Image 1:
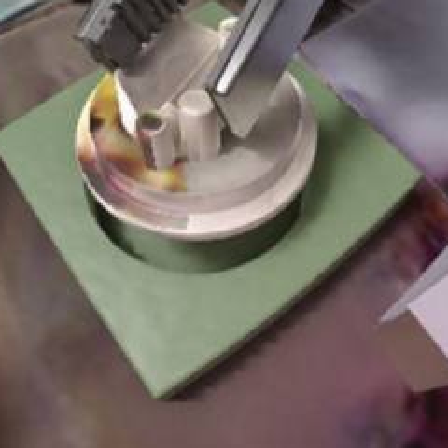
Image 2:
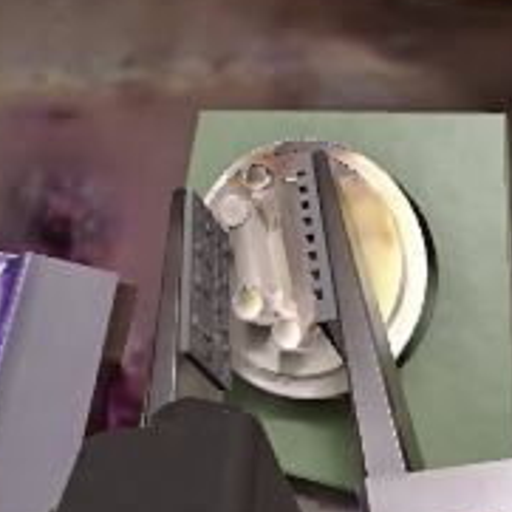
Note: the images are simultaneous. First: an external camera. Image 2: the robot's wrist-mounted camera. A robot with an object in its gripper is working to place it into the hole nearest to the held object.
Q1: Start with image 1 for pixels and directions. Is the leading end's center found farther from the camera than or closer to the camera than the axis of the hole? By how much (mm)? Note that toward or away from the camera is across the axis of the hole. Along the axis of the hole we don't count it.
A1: 1 mm farther
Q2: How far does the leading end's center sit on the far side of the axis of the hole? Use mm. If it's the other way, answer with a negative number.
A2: 1
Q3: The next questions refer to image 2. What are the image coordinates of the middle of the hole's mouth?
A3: (315, 263)
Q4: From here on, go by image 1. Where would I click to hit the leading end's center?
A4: (196, 132)
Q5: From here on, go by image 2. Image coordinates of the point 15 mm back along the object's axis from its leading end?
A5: (288, 253)
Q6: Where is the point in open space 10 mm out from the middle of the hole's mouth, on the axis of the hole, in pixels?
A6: (305, 258)
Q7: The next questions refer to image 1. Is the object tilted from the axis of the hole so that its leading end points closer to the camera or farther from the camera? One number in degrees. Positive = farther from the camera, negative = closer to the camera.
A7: -4
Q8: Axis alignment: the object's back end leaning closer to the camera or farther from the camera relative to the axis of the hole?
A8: farther
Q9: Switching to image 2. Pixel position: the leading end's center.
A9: (302, 259)
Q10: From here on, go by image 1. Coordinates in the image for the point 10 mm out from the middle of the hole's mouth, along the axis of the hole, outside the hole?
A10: (195, 144)
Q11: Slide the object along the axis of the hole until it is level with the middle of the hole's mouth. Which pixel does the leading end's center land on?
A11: (197, 159)
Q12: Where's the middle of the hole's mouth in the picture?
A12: (196, 162)
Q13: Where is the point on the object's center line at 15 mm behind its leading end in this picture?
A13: (192, 95)
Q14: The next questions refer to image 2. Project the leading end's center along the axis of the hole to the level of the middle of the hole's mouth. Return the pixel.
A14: (316, 266)
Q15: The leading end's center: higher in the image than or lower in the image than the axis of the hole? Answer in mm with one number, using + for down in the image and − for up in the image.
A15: 1
